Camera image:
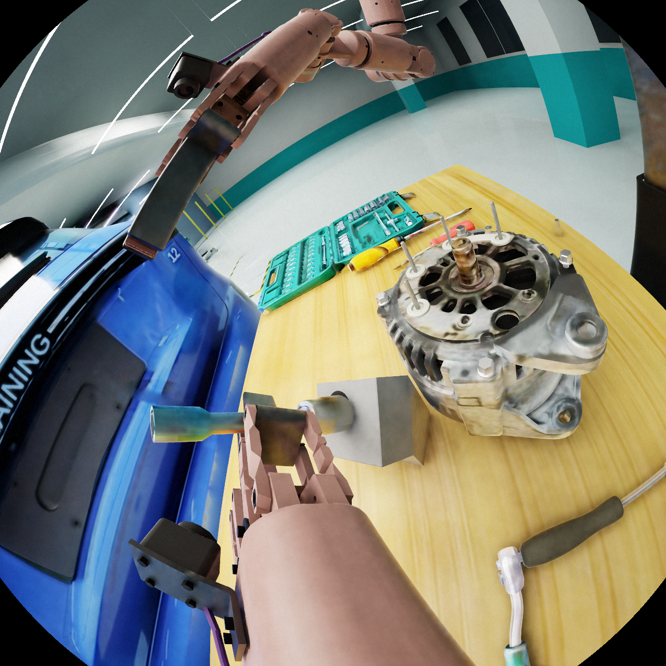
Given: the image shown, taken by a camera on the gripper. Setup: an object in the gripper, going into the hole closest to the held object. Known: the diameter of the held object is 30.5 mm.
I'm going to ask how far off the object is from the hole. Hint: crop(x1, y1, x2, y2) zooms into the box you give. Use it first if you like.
crop(200, 330, 420, 550)
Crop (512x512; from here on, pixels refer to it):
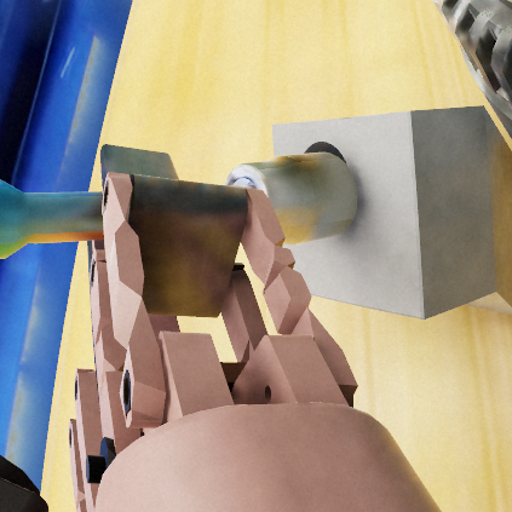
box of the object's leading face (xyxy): [300, 152, 358, 236]
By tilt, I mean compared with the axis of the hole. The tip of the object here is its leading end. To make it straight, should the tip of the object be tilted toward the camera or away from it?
The tip should be tilted 4° toward the camera.
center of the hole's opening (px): (323, 183)
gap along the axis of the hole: 3.7 mm
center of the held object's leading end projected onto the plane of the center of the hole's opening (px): (335, 193)
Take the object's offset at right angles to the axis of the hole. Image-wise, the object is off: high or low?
Low
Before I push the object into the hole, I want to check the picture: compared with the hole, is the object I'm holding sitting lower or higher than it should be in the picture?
lower
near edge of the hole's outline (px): (351, 179)
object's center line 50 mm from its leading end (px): (208, 210)
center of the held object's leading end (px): (327, 194)
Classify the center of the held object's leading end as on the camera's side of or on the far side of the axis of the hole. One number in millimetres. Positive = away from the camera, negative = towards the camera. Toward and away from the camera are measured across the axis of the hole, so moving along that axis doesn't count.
-6.3
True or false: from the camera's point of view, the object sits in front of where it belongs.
True
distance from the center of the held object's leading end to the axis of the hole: 7.4 mm
